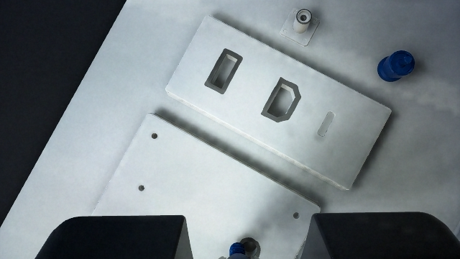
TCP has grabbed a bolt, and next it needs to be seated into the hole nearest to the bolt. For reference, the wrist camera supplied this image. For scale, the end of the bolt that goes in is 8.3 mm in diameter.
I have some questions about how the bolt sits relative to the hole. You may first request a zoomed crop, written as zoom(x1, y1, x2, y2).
zoom(180, 159, 280, 259)
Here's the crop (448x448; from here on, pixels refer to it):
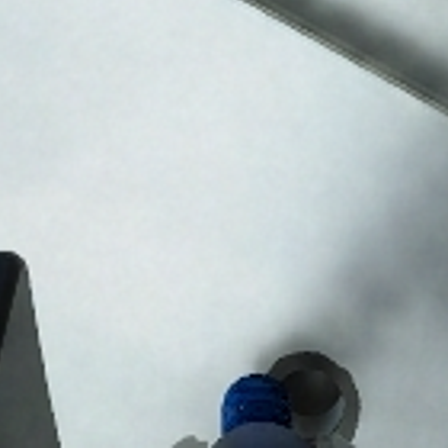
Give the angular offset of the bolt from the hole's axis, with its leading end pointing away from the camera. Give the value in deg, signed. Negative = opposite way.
-4
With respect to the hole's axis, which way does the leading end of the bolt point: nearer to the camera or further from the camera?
Nearer
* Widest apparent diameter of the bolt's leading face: 69 px
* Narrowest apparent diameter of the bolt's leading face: 68 px
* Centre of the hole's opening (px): (308, 405)
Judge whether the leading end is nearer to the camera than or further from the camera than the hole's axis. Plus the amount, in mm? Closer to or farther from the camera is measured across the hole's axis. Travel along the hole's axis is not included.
0.6 mm nearer
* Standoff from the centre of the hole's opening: 4.2 mm
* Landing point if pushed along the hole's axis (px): (258, 395)
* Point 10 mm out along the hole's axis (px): (307, 432)
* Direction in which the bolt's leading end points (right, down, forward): [0.00, -0.03, 1.00]
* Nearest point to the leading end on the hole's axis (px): (307, 416)
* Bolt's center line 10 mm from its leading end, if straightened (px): (252, 433)
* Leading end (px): (256, 405)
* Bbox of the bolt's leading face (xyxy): [221, 371, 291, 440]
